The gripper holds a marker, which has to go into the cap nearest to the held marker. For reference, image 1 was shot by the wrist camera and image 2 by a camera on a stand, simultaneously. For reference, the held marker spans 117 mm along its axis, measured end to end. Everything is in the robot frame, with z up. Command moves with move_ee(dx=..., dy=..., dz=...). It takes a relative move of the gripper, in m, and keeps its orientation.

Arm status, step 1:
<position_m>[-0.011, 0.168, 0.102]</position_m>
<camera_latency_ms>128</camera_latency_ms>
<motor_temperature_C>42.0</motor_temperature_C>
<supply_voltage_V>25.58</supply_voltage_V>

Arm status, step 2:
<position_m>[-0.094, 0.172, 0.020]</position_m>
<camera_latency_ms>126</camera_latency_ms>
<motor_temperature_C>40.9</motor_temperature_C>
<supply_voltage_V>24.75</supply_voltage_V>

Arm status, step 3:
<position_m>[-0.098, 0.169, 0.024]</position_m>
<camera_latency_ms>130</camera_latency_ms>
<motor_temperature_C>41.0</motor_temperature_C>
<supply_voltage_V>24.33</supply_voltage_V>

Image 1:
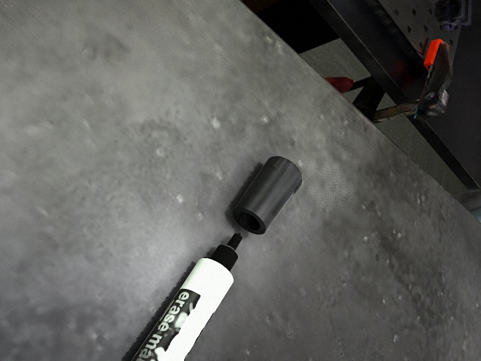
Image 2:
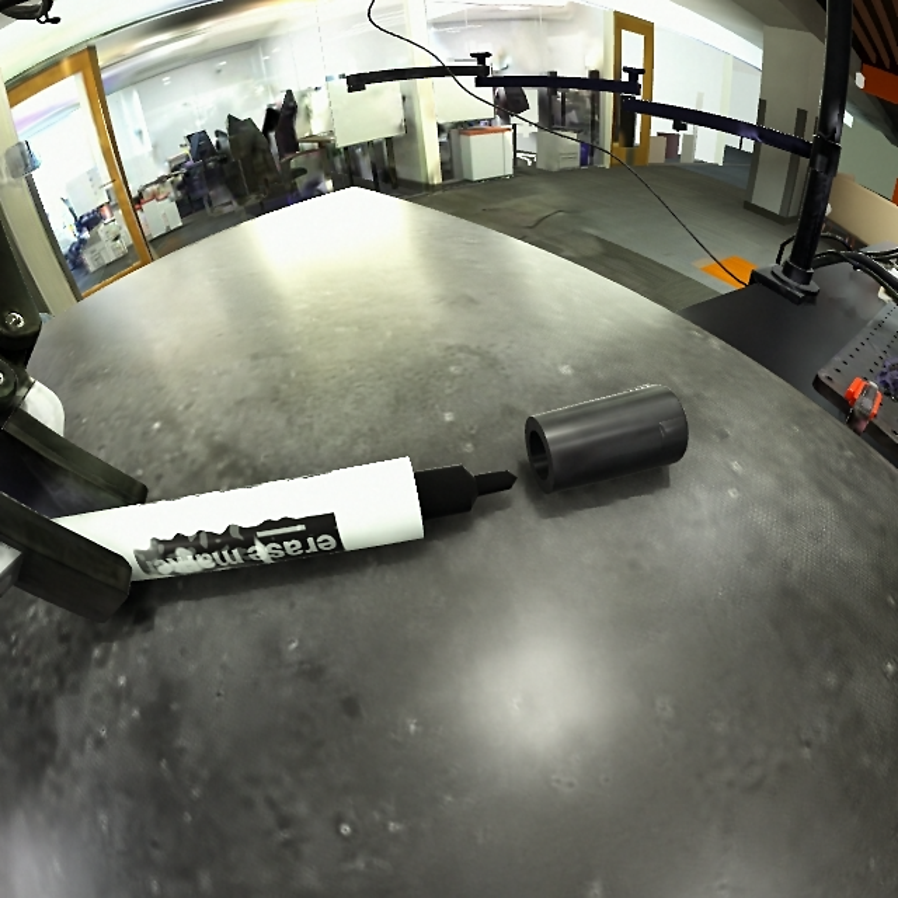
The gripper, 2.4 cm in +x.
move_ee(dx=0.024, dy=0.000, dz=0.000)
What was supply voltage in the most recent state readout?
24.33 V
